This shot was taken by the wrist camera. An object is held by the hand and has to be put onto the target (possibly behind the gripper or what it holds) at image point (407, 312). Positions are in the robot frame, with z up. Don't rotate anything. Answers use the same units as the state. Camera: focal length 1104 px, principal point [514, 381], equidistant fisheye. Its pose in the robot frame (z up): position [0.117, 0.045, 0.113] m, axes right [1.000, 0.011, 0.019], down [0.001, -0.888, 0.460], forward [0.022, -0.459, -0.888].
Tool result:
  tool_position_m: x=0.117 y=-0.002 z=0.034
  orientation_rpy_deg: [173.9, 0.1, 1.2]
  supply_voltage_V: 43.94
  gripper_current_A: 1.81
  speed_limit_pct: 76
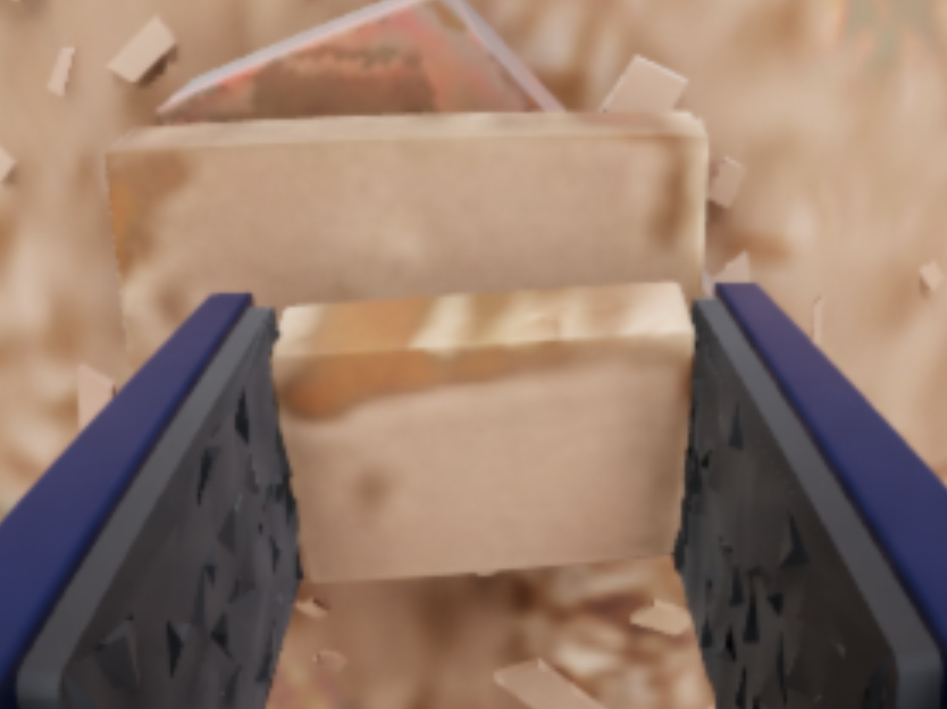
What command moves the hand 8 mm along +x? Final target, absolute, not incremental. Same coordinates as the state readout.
x=0.125 y=-0.002 z=0.034
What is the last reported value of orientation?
[173.9, 0.1, 1.2]
